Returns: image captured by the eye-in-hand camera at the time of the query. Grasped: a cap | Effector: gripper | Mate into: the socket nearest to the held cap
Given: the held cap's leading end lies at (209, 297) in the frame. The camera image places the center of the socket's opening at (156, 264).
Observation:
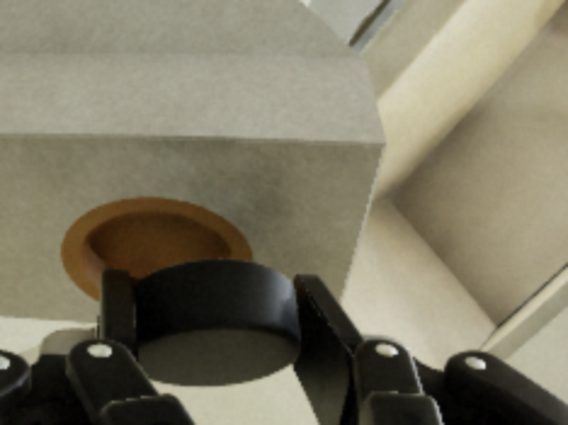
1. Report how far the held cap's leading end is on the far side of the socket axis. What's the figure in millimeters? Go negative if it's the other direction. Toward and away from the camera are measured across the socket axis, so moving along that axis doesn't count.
-10.5

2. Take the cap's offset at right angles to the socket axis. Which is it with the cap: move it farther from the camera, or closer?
Move it farther from the camera, 10.5 mm.

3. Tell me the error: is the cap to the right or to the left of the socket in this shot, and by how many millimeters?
To the right, 14.7 millimeters

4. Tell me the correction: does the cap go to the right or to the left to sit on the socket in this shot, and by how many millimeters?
To the left, 14.7 millimeters

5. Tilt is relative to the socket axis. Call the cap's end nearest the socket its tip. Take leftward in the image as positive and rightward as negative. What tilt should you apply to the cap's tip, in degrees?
-5.5°

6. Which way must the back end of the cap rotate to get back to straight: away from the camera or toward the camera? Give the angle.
Toward the camera, 9.7°

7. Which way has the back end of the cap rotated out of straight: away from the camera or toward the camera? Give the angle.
Away from the camera, 9.7°

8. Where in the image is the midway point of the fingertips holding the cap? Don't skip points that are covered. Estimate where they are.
(207, 312)

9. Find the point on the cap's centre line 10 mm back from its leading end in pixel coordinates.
(211, 334)

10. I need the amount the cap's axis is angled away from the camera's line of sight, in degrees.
64.4

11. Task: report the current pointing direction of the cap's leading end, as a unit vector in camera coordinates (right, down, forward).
[0.02, -0.84, 0.55]

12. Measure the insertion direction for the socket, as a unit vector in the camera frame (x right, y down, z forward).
[0.12, -0.73, 0.67]

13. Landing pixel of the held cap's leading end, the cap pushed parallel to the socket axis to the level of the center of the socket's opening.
(211, 243)

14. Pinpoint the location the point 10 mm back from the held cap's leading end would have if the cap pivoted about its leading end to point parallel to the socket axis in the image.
(208, 330)
